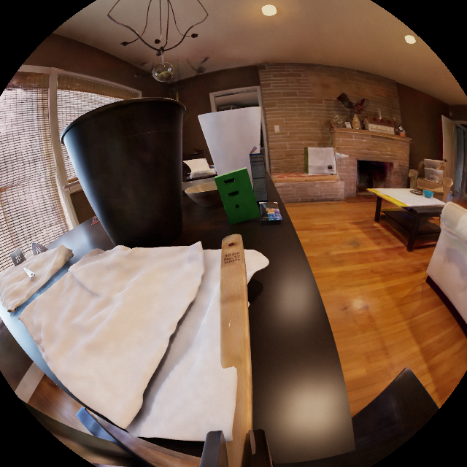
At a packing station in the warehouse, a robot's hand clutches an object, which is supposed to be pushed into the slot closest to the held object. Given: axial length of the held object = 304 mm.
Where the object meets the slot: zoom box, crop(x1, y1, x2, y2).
crop(180, 170, 310, 300)
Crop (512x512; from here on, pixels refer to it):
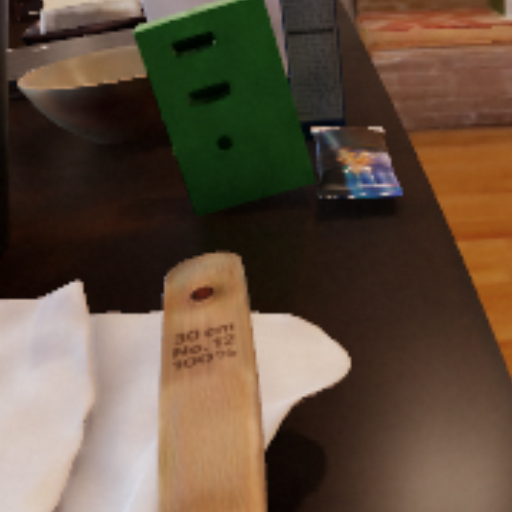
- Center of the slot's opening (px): (209,94)
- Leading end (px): (203,265)
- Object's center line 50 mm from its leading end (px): (208,376)
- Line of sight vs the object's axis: 30 deg
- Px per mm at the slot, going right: 1.9
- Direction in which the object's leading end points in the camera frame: [-0.03, -0.48, 0.88]
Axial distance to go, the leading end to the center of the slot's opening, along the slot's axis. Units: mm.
Can't tell exactly from nearly end-on: probably 186 to 227 mm. A look from the side would help.
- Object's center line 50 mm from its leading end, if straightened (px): (203,364)
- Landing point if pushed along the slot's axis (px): (204,100)
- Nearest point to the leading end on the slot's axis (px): (213,255)
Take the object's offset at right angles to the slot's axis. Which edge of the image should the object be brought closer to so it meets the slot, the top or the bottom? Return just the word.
top
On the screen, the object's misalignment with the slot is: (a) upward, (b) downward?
(b) downward
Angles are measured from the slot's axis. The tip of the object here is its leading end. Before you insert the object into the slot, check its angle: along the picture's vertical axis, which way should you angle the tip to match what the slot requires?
Down
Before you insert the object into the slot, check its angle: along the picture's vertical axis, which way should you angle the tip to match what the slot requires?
Down
